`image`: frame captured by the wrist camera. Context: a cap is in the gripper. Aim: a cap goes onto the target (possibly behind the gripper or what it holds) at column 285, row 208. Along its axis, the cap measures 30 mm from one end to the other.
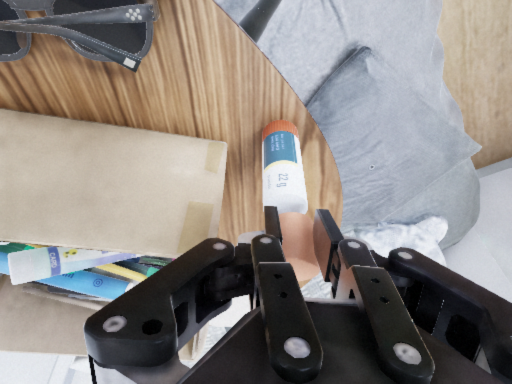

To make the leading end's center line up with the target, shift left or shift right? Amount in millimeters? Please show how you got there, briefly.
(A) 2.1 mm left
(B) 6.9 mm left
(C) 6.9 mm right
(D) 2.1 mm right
Leading end at (290, 226), target at (285, 208)
Gap along the axis ≈ 8.4 mm
Pushed straight on, it lands at (289, 215)
Its miss has a component of 3.5 px right
Scale that way ≈ 1.66 px/mm
Offset = 3.5 / 1.66 = 2.1 mm
Answer: A
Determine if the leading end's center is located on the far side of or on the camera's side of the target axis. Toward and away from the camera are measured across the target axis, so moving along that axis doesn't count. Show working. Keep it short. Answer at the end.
Leading end at (290, 226), target at (285, 208)
Gap along the axis ≈ 8.4 mm
Pushed straight on, it lands at (289, 215)
Its miss has a component of 6.9 px away from the camera
Scale that way ≈ 1.05 px/mm
Offset = 6.9 / 1.05 = 6.6 mm
Answer: Far side
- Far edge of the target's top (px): (286, 222)
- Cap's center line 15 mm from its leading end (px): (291, 248)
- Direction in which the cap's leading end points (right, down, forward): [0.02, -0.74, 0.68]
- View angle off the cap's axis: 54 deg
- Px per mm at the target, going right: 1.7
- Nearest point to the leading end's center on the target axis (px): (286, 219)
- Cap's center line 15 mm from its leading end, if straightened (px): (292, 248)
